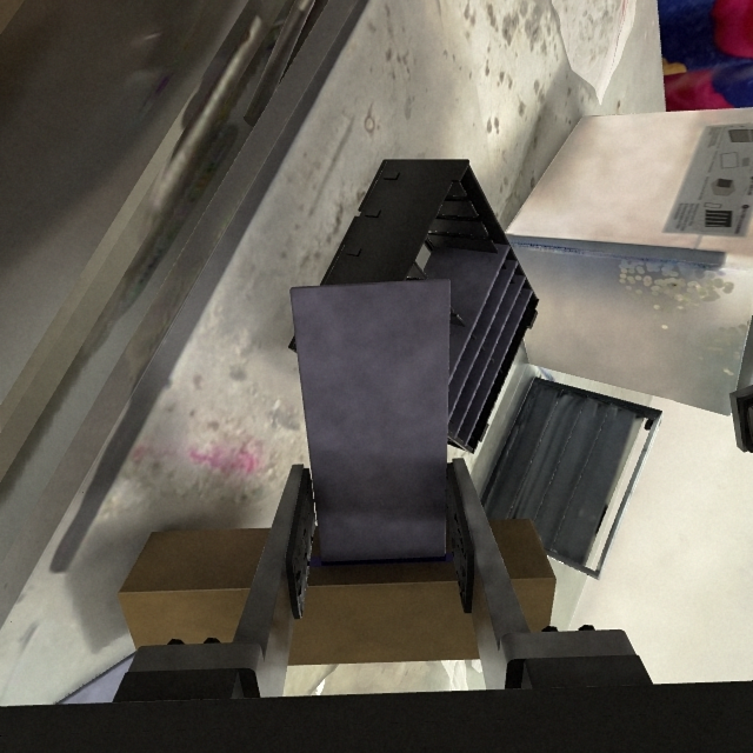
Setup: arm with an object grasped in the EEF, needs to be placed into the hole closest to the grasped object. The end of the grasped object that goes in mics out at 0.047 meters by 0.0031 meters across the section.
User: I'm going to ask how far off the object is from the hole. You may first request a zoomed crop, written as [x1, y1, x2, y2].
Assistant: [230, 230, 660, 660]
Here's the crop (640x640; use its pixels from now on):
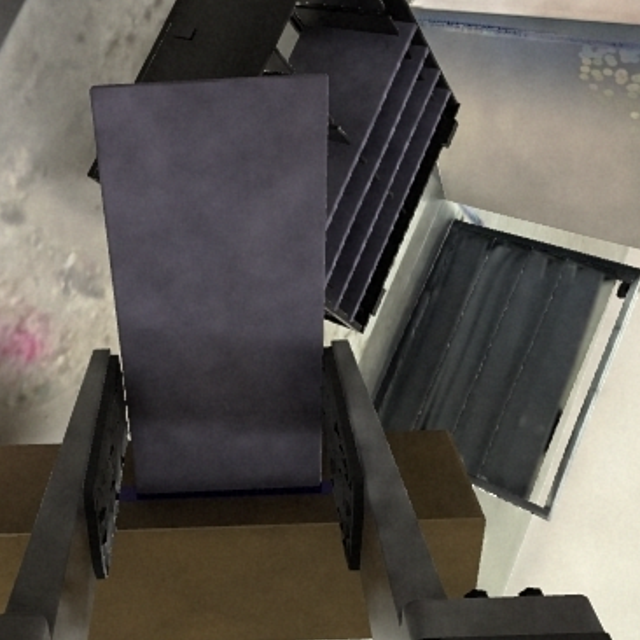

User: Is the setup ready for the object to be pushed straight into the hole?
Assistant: Yes. It's lined up and straight, so push it straight in.

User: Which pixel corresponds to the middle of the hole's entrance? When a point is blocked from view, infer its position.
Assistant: (229, 490)

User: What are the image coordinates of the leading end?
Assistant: (228, 487)

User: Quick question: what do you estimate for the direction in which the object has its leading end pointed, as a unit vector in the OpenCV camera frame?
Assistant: [0.04, 0.90, 0.43]

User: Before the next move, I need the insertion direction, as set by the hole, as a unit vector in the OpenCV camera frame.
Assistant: [0.04, 0.90, 0.42]

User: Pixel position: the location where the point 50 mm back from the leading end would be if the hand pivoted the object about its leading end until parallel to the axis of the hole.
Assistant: (221, 322)

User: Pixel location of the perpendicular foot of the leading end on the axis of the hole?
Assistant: (228, 487)

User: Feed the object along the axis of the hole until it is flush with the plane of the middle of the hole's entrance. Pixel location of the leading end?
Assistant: (228, 490)
